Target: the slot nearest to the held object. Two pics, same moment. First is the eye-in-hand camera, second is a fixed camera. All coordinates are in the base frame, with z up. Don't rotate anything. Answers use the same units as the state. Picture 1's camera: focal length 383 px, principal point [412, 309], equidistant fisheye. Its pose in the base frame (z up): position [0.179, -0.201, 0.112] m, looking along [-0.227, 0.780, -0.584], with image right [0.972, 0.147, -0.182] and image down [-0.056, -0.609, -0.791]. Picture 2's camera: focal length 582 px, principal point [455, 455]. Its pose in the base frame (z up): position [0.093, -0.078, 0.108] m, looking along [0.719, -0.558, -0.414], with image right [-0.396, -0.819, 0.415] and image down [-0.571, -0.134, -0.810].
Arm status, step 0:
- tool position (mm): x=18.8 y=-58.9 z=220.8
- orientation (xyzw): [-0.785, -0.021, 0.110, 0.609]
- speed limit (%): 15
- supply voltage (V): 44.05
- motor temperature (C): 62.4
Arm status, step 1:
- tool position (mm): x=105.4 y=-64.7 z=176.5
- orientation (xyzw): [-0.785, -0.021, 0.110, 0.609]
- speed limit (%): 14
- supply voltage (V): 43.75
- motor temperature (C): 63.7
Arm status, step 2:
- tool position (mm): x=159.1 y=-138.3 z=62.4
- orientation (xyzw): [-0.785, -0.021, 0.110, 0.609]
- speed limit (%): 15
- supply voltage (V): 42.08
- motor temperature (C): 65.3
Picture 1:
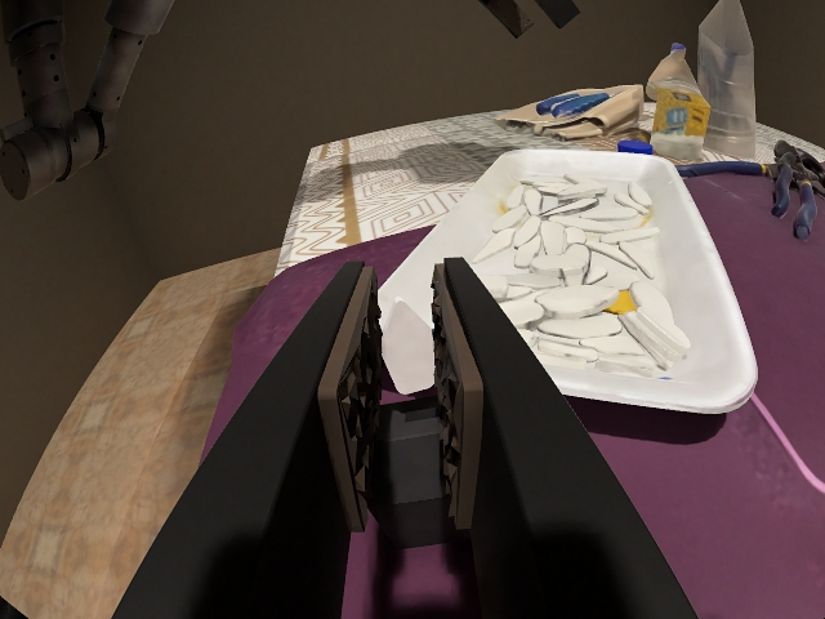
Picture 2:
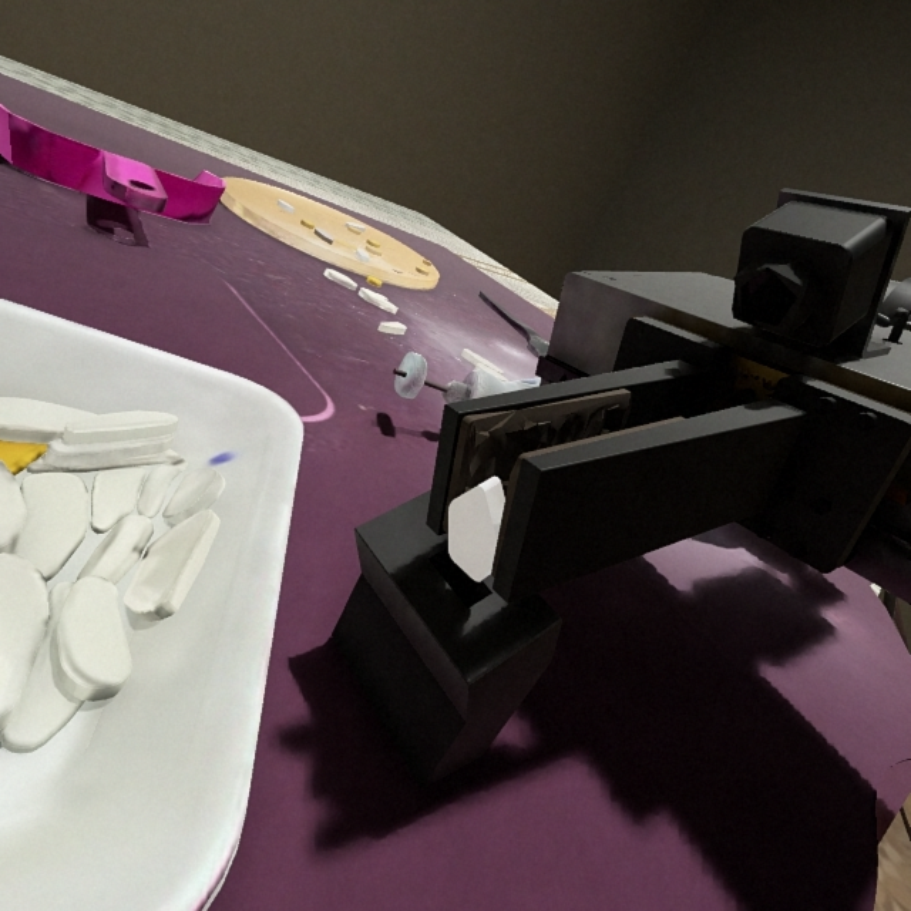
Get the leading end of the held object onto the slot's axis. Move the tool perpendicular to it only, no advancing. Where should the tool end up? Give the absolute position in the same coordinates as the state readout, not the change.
x=162.2 y=-137.4 z=62.2
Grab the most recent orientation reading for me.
[-0.785, -0.021, 0.110, 0.609]
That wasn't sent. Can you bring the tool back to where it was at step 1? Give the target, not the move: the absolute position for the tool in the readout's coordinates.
x=105.4 y=-64.7 z=176.5
